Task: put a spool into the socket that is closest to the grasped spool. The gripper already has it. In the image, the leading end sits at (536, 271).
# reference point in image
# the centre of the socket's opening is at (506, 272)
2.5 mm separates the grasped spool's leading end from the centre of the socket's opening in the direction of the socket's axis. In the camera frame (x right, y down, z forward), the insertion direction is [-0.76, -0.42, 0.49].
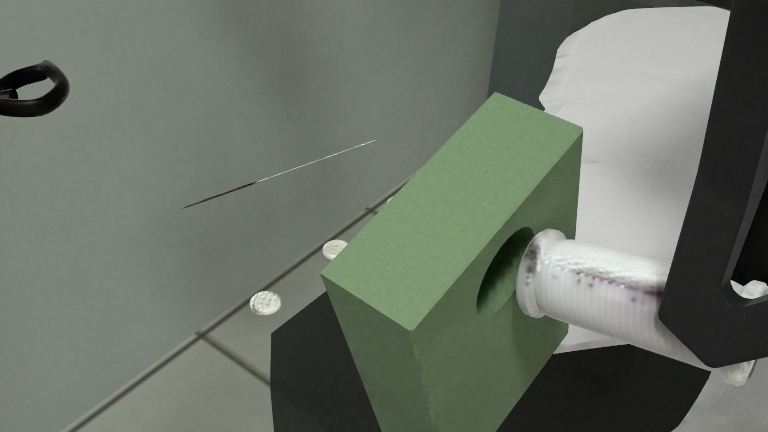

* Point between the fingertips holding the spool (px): (708, 321)
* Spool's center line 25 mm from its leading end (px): (638, 300)
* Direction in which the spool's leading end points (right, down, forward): [-0.77, -0.21, 0.60]
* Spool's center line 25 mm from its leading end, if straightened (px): (632, 322)
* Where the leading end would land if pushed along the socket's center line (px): (527, 266)
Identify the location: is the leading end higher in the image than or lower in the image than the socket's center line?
Higher
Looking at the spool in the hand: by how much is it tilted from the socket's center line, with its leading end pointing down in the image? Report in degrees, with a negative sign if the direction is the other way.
11
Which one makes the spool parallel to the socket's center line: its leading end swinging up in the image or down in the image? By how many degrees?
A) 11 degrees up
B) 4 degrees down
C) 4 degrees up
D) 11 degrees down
A
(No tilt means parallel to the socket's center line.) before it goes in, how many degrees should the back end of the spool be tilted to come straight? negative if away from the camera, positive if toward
-8°
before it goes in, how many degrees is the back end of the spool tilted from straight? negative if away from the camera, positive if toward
+8°
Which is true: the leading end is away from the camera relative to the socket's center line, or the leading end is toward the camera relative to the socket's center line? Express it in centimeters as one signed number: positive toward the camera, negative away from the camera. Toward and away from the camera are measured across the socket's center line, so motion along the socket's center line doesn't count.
-1.16
